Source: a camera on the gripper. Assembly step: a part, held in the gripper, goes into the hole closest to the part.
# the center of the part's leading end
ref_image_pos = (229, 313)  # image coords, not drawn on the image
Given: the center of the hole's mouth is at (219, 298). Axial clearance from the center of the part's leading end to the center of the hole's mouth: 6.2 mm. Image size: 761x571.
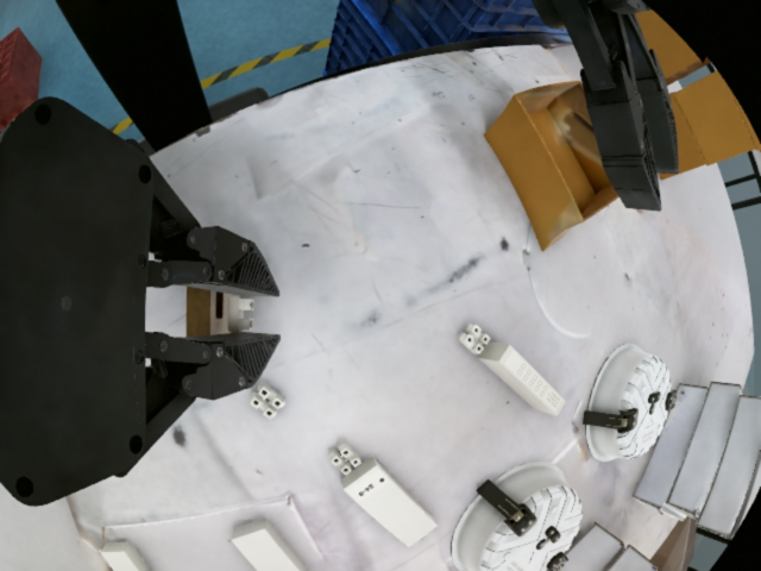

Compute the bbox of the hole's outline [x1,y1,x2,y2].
[215, 275, 223, 319]
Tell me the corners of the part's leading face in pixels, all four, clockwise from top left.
(227, 294), (233, 296), (232, 331), (226, 332)
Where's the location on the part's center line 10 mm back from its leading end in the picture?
(245, 314)
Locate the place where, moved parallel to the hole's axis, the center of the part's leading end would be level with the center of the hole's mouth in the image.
(220, 313)
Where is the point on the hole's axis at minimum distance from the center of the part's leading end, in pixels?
(229, 298)
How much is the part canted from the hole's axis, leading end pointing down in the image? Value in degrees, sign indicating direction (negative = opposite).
-1
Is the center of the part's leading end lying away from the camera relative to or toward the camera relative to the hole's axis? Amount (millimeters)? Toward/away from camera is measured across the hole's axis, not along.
Can't tell exactly from this view: somewhere between 2 mm toward and 12 mm away. I'd look again from closer, or from another side.
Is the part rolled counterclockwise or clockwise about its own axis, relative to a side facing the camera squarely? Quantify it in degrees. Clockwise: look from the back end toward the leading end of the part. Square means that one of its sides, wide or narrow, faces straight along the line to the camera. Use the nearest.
0°
